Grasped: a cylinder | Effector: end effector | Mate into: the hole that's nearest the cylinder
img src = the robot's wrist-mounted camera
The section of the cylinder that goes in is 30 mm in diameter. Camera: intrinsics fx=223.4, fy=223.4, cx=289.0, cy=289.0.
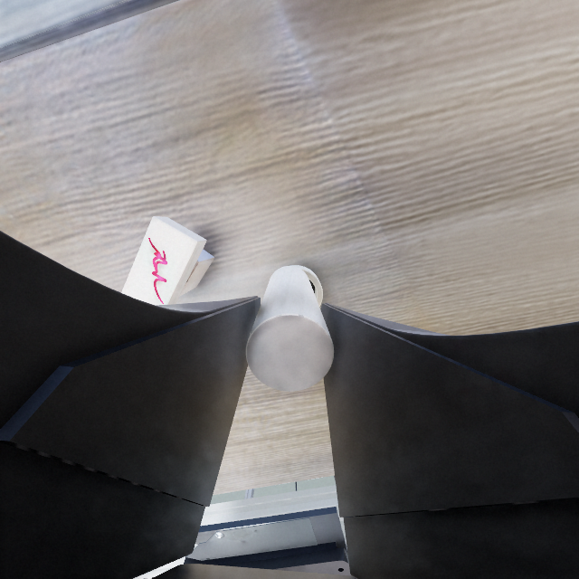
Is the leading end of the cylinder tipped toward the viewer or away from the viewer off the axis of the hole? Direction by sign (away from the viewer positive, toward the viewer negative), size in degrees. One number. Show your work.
Leading end at [289, 286]
50 mm back along its center line: [289, 311]
If it were straight, that would be at [287, 310]
The difference has a component of 0.8 px away from the viewer
At about 1.83 px/mm, that's 0.8 / 1.83 = 0.4 mm
Its back end leans asin(0.4 / 50) = 0° that way
Final answer: 0
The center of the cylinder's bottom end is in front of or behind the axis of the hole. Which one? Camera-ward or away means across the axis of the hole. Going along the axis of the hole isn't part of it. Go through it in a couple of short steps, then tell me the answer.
Leading end at [289, 286], hole at [295, 295]
Gap along the axis ≈ 4.3 mm
Pushed straight in, it lands at [289, 284]
Its miss has a component of 10.8 px toward the viewer
Scale that way ≈ 1.28 px/mm
Offset = 10.8 / 1.28 = 8.4 mm
Final answer: in front
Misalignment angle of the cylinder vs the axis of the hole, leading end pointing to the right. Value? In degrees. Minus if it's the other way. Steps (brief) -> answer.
Leading end at [289, 286]
50 mm back along its center line: [289, 311]
If it were straight, that would be at [287, 310]
The difference has a component of 1.8 px to the right
At about 1.95 px/mm, that's 1.8 / 1.95 = 0.9 mm
Its back end leans asin(0.9 / 50) = 1° that way, so its leading end points to the left
Final answer: -1
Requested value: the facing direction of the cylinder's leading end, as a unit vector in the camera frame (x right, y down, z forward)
[0.00, -0.27, 0.96]
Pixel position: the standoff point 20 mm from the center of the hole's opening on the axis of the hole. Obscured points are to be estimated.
[295, 304]
